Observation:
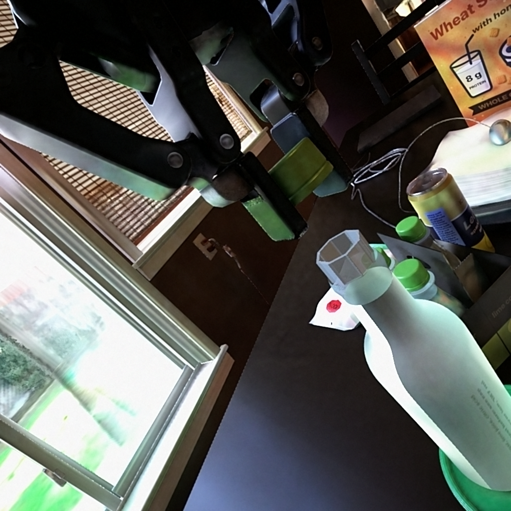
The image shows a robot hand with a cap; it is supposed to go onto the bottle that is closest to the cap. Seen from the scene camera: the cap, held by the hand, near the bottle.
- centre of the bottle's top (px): [337, 246]
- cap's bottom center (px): [306, 190]
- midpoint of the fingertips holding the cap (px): [314, 211]
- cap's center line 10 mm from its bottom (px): [290, 171]
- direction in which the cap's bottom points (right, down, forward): [0.68, 0.71, 0.17]
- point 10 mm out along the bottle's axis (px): [323, 229]
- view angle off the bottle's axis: 65°
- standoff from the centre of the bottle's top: 26.8 mm
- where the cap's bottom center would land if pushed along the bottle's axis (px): [343, 238]
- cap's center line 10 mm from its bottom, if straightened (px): [292, 171]
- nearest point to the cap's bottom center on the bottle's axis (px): [299, 198]
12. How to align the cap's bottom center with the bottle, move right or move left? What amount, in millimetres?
4.1 mm left
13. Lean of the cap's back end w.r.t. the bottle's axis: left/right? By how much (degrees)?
4° left
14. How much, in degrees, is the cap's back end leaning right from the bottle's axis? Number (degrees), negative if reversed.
-4
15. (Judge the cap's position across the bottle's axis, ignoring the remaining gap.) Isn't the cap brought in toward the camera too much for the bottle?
No
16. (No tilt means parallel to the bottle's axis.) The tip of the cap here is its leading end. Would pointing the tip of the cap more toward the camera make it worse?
Yes
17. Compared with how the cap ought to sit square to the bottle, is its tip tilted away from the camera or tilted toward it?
Toward it
